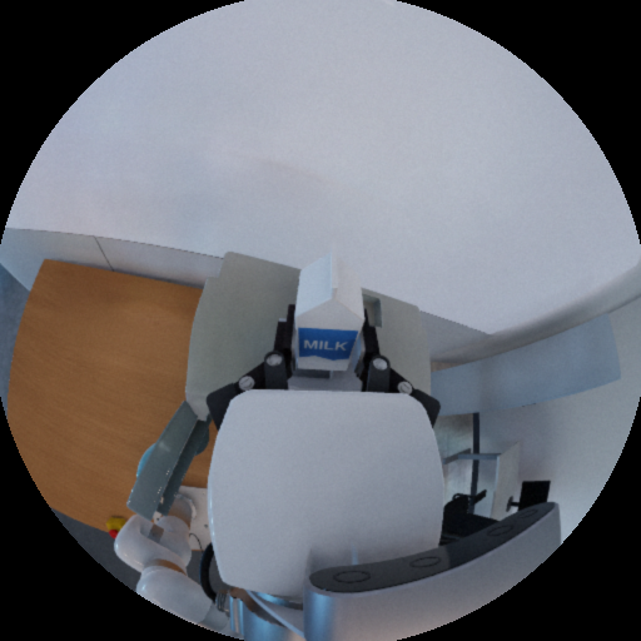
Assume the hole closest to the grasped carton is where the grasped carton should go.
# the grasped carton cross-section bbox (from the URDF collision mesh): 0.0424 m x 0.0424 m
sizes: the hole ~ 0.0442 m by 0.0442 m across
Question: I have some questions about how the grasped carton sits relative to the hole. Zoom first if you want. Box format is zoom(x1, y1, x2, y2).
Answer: zoom(260, 220, 460, 420)
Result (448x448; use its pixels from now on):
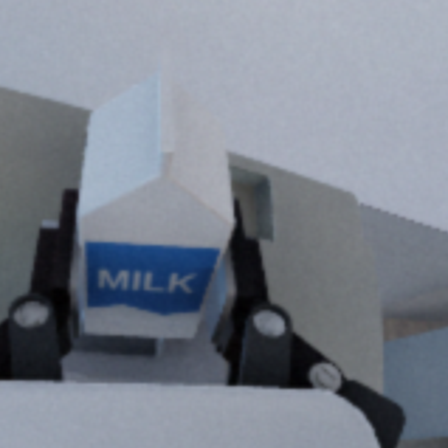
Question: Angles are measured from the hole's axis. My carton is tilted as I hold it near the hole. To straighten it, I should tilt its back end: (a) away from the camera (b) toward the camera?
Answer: b
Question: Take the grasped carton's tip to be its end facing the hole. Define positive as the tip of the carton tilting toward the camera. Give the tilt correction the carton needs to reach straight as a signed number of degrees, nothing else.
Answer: -5.0
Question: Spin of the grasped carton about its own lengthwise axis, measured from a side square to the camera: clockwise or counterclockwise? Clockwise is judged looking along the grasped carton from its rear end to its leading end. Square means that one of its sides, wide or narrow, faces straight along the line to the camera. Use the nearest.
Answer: Counterclockwise
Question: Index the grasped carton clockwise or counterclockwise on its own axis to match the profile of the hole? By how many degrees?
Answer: 0.8 degrees clockwise
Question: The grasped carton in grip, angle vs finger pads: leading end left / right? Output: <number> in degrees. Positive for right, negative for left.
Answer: -0.2
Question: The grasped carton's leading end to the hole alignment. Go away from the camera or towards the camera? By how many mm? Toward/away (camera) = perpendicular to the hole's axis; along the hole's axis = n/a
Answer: 2 mm towards
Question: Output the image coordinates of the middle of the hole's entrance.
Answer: [110, 304]
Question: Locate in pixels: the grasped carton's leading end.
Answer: [140, 289]
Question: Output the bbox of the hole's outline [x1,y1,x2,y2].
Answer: [52, 254, 164, 357]
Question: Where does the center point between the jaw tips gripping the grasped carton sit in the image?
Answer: [148, 221]
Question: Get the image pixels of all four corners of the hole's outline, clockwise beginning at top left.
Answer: [64, 254], [164, 261], [161, 357], [52, 349]
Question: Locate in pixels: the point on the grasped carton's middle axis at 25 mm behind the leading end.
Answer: [145, 255]
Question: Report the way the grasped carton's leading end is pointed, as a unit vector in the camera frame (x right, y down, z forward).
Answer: [-0.06, 0.60, 0.80]
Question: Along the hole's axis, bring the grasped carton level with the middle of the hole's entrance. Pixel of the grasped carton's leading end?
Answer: [138, 302]
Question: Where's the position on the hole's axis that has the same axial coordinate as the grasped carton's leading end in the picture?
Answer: [111, 291]
